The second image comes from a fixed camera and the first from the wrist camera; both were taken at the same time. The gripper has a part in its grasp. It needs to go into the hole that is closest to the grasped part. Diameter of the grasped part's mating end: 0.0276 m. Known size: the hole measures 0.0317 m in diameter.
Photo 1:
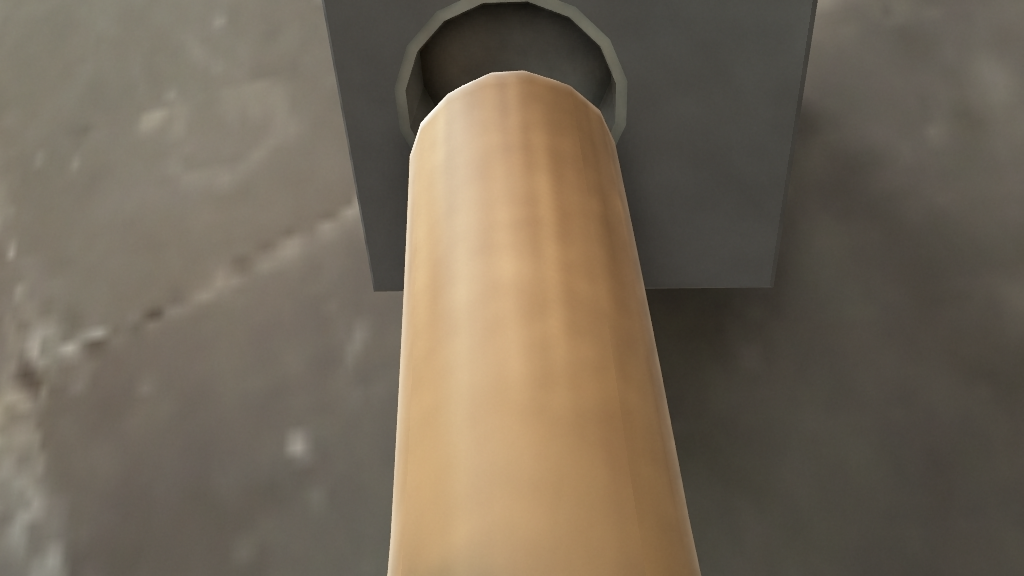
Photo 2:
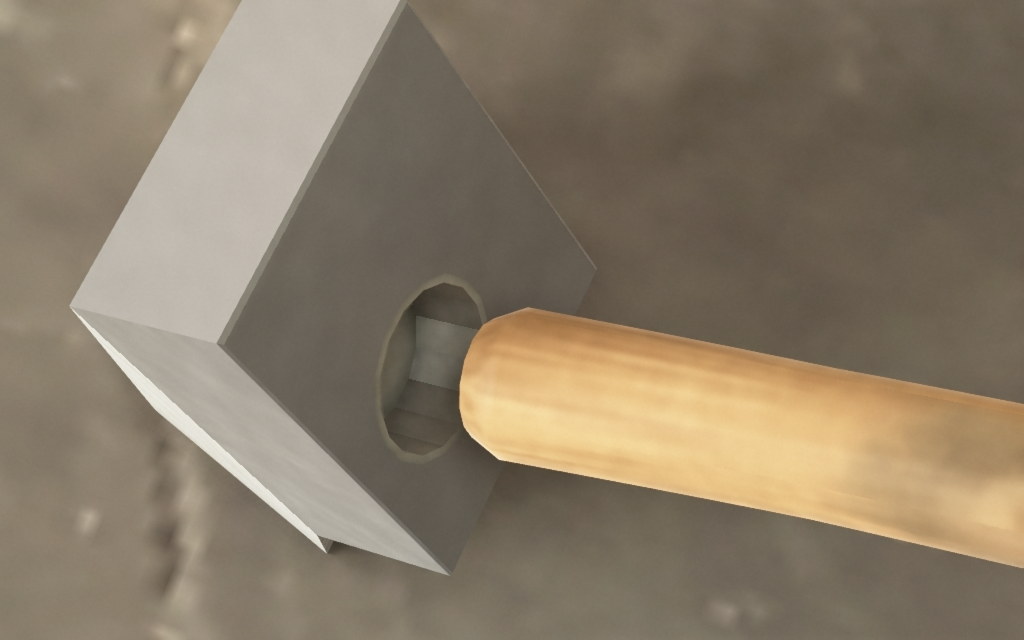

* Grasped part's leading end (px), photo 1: [510, 140]
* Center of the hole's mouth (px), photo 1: [510, 106]
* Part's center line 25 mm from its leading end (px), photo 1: [524, 251]
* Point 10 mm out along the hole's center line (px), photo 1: [507, 136]
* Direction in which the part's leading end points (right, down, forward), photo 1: [-0.07, -0.66, 0.75]
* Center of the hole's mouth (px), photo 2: [433, 369]
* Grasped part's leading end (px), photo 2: [486, 379]
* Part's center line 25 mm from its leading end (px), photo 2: [613, 399]
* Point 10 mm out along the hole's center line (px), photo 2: [478, 380]
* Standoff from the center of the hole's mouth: 11.6 mm
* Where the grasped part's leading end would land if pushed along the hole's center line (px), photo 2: [434, 366]
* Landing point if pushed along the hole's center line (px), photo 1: [514, 105]
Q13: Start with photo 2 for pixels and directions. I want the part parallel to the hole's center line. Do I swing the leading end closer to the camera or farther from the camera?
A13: Farther
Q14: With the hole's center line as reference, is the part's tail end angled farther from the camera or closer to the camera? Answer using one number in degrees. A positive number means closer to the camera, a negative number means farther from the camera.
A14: -7
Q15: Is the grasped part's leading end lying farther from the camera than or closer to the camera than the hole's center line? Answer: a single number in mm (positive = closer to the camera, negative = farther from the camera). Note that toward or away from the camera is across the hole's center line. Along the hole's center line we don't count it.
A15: -0.1
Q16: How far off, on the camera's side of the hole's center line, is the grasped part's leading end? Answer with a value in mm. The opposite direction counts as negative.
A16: -0.1
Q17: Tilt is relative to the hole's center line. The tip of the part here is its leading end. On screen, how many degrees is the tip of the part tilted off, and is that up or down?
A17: 4°, down
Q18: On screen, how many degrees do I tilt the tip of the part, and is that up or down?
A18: 4°, up
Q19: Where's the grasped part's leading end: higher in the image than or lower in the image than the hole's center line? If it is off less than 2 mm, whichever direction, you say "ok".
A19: ok
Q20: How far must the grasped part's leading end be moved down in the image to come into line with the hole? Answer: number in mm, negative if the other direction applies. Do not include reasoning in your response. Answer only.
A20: 0.5
